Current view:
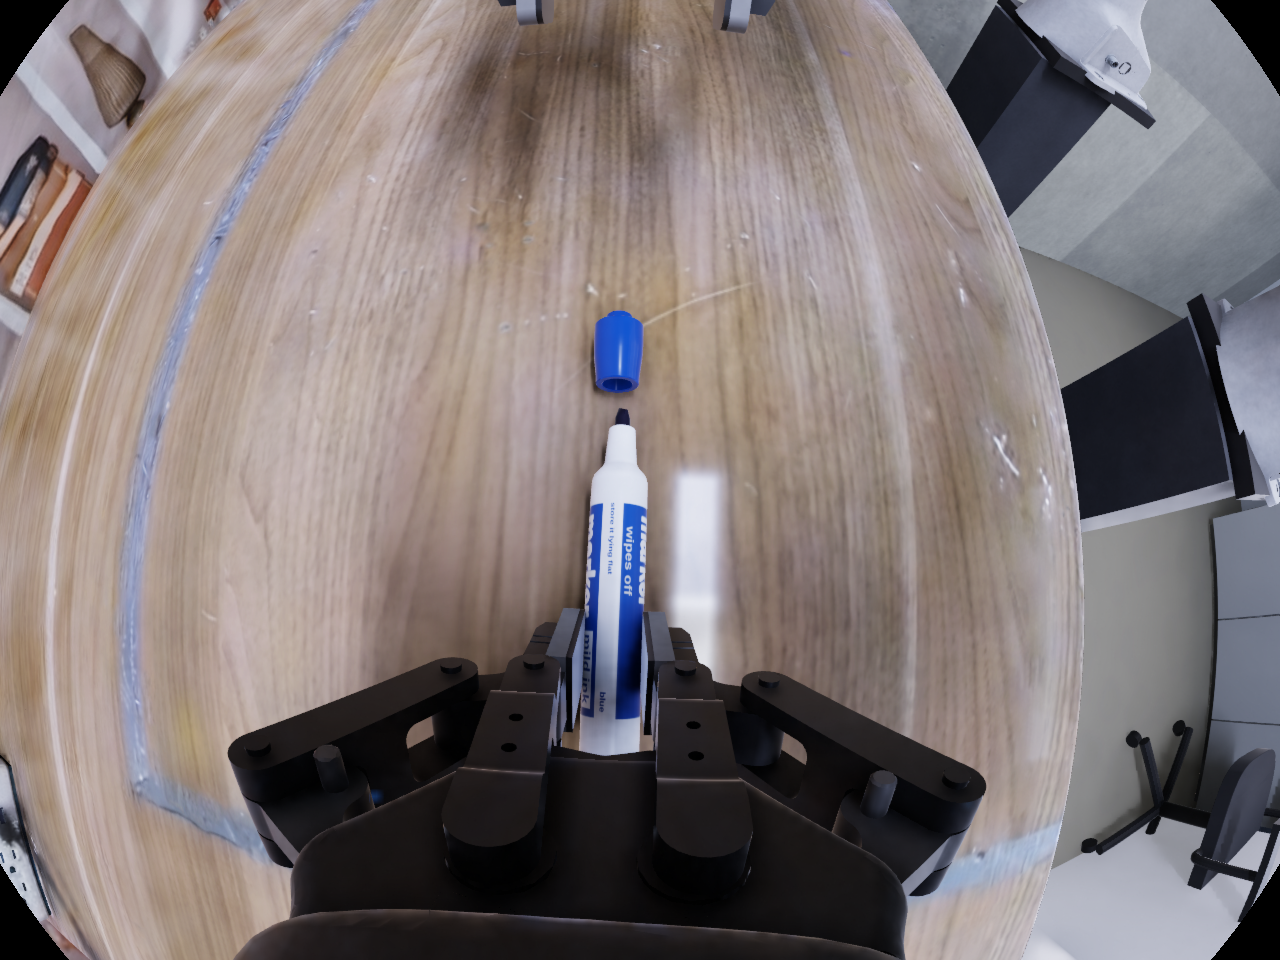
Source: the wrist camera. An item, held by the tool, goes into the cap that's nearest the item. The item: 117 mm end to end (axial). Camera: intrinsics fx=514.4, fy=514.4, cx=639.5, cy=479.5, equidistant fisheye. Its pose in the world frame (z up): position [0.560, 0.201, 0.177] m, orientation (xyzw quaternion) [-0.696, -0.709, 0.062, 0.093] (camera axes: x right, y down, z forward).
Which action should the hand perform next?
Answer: Swing the item's tail end 4° farther from the camera, pivoting on its leading end. Move the item 3 mm farther from the camera. Then guide it straight in.
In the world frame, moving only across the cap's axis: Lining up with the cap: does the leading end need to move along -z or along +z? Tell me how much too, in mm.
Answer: 3 mm -z
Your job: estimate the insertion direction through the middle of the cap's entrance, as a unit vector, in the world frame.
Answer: [-1.00, 0.00, 0.00]
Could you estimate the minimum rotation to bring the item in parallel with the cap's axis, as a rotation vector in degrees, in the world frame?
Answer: [0, 4, 1]
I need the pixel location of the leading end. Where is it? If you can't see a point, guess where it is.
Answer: [621, 406]
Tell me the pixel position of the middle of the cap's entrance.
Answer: [617, 384]
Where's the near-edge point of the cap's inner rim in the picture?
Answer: [617, 378]
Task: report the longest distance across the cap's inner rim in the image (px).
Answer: 30
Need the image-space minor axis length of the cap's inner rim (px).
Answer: 12
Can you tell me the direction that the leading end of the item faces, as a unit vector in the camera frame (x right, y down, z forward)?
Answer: [0.03, -0.96, 0.29]
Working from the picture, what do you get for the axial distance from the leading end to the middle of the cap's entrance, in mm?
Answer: 10
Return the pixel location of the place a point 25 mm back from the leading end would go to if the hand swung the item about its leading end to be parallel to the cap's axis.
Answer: [620, 477]
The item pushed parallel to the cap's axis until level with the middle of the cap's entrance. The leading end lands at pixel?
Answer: [622, 381]
